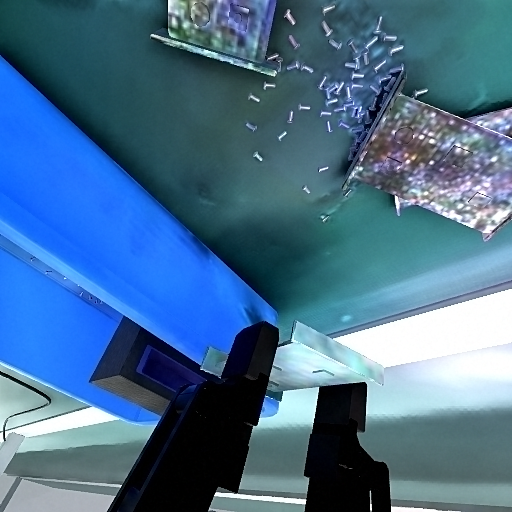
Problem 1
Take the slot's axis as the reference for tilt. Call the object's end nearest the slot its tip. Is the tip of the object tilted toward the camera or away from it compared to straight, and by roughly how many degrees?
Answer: Away from the camera, 19°
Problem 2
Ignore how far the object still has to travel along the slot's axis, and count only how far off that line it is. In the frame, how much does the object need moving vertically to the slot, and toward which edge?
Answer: 3.5 mm, toward the top edge
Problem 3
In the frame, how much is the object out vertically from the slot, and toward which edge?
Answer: 3.5 mm, toward the bottom edge
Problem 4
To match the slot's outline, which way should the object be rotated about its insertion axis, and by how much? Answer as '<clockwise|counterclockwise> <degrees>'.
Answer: clockwise 2
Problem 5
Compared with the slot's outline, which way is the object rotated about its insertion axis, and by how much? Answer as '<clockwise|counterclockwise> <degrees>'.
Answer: counterclockwise 2
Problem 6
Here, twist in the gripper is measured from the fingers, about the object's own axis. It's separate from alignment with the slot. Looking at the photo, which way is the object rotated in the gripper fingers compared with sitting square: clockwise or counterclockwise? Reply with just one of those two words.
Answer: counterclockwise
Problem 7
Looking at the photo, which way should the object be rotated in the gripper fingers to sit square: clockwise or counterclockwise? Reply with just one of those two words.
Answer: clockwise
